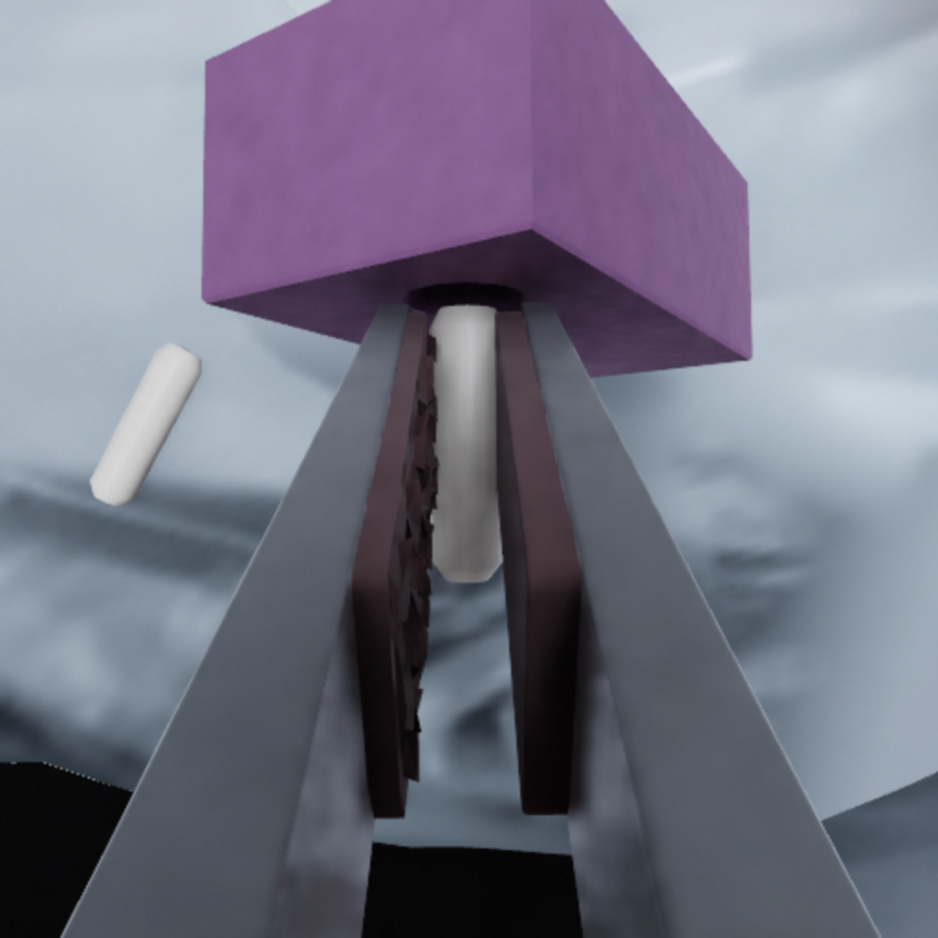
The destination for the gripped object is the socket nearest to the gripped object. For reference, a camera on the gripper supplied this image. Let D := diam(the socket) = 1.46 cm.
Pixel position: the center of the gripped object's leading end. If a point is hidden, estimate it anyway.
x=467, y=305
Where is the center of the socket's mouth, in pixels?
x=465, y=300
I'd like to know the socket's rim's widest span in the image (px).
126 px
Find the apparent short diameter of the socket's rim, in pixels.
34 px
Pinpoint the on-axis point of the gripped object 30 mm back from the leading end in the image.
x=467, y=556
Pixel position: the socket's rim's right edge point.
x=528, y=300
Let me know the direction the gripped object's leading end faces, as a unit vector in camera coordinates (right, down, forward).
[0.00, -1.00, -0.05]
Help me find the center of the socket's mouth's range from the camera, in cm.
9.9 cm
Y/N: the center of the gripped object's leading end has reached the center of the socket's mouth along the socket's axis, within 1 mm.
Yes
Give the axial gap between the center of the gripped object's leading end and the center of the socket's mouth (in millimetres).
0.6 mm
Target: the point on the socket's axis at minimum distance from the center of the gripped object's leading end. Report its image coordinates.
x=465, y=305
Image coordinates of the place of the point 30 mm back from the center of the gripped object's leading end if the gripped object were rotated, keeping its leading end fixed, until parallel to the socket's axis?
x=468, y=559
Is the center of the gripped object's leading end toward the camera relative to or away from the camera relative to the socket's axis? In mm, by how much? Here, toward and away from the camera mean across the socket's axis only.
0.0 mm
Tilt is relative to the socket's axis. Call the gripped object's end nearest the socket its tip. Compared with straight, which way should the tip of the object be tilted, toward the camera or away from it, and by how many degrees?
Away from the camera, 7°
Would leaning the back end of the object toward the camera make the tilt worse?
No
